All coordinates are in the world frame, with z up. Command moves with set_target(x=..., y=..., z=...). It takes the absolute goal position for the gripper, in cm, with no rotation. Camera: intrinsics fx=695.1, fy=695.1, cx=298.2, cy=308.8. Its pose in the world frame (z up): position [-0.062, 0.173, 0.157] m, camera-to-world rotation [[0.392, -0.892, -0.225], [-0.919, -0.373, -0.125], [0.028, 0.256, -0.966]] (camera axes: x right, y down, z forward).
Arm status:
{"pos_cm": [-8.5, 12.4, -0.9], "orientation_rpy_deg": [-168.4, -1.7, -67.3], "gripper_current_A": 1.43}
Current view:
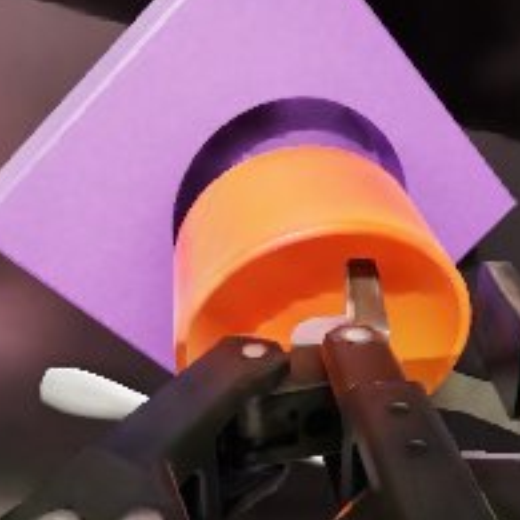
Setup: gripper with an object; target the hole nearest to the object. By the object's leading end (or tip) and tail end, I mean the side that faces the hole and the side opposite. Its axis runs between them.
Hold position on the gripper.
set_target(x=-8.5, y=12.4, z=-0.9)
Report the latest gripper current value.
1.43 A
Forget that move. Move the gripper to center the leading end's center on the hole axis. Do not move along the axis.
set_target(x=-8.0, y=12.4, z=-0.9)
